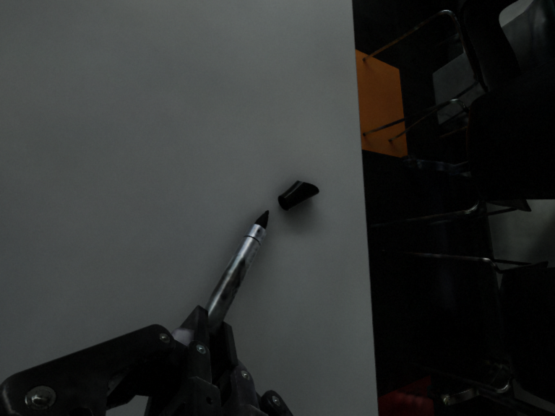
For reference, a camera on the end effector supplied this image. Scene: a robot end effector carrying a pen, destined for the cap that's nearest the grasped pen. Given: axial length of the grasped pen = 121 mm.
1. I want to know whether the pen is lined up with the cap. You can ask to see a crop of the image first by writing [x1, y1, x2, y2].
[220, 160, 320, 260]
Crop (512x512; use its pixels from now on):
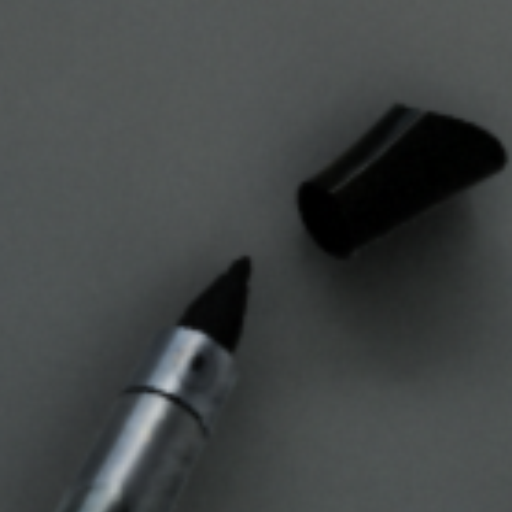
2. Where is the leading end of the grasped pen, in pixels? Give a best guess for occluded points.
[247, 257]
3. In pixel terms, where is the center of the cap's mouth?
[324, 220]
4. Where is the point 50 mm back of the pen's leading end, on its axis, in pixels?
[124, 491]
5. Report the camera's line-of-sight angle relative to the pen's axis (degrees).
51.8°
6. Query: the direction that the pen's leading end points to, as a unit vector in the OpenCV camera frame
[0.34, -0.69, 0.64]
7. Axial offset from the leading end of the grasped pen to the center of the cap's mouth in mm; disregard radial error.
16.6 mm
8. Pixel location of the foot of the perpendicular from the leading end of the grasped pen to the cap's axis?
[253, 263]
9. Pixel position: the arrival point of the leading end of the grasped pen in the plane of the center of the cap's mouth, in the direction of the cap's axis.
[318, 214]
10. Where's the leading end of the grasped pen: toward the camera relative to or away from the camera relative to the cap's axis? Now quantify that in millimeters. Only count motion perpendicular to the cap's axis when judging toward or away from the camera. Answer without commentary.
Away, 0.8 mm
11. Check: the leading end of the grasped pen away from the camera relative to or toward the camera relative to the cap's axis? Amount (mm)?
Away, 0.8 mm
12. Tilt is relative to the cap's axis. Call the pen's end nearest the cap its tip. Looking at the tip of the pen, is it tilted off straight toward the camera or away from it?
Away
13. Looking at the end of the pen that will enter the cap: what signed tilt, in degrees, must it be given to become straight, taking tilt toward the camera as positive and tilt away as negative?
17.4°
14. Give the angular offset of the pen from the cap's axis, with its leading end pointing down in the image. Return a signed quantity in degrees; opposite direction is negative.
-24.0
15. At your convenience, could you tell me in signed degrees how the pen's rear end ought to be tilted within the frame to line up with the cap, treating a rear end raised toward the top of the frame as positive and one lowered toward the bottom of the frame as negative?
+24.0°
